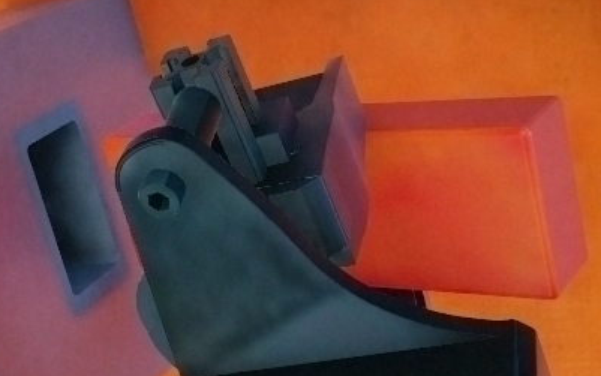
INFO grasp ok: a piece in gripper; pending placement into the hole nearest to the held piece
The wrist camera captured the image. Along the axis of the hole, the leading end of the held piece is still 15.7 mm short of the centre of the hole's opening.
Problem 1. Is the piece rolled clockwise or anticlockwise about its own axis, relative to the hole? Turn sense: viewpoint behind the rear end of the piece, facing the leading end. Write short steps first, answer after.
Across its leading end, its midline runs from [121, 124] to [159, 255]
Matched to the hole, that would run from [123, 123] to [156, 256]
So it's rolled about 3° anticlockwise
Answer: Anticlockwise
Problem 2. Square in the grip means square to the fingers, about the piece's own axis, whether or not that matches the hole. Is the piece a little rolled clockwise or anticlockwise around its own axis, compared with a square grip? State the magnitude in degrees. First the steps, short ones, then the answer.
Across its leading end, its midline runs from [121, 124] to [159, 255]
Square in the fingers, that would run from [111, 132] to [167, 246]
So it's rolled about 13° clockwise
Answer: 13 degrees clockwise
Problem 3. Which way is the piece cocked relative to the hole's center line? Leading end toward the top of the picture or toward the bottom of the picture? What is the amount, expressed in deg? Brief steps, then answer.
Leading end at [140, 191]
50 mm back along its center line: [355, 194]
If it were straight, that would be at [369, 162]
The difference has a component of 29.7 px toward the bottom of the picture
At about 5.62 px/mm, that's 29.7 / 5.62 = 5.3 mm
Its rear end leans asin(5.3 / 50) = 6° that way, so its leading end points toward the top of the picture
Answer: 6 degrees up
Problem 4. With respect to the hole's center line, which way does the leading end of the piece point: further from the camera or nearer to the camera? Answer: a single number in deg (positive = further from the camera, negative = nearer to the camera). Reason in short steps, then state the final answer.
If it were straight, the piece would be seen about 56° from end-on
It's seen about 49° from end-on
Its rear end leans 56 - 49 = 7° nearer to the camera, so its leading end points further from the camera
Answer: +7
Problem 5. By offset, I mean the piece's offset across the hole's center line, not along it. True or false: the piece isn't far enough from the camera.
False
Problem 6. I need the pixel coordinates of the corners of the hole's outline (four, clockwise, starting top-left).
[25, 147], [75, 118], [119, 261], [74, 298]
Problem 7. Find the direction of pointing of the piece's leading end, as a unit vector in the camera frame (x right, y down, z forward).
[-0.73, -0.01, 0.68]
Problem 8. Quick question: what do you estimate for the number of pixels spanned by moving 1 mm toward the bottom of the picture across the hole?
4.7
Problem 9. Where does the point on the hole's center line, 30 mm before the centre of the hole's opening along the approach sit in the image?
[195, 192]
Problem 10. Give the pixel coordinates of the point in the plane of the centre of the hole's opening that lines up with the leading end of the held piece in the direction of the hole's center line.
[79, 198]
